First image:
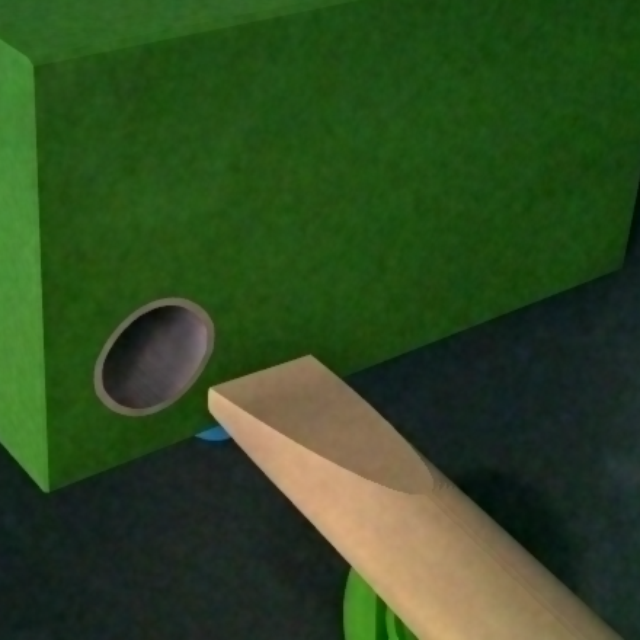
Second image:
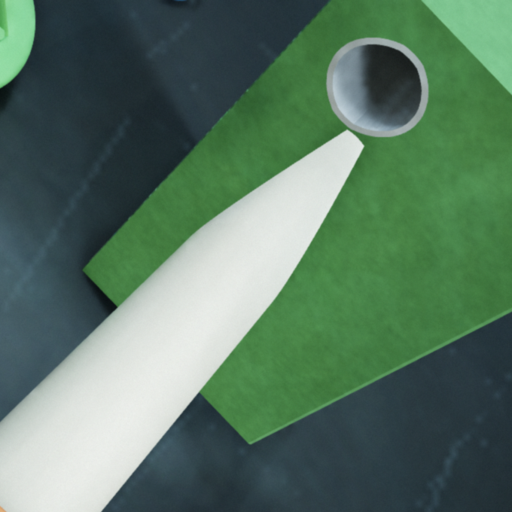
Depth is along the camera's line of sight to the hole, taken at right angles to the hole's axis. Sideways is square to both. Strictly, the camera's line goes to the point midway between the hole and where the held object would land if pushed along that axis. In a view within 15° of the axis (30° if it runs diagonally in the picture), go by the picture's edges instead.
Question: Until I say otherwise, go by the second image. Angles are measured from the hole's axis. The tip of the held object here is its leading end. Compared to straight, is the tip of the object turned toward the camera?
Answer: No

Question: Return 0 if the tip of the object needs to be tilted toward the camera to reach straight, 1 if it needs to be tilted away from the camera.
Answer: 0

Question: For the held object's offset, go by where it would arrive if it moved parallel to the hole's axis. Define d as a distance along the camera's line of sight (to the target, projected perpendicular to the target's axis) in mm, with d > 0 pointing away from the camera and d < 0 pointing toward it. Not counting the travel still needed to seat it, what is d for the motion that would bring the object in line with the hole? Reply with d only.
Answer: -5.0

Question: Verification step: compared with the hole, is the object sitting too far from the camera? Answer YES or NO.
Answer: YES
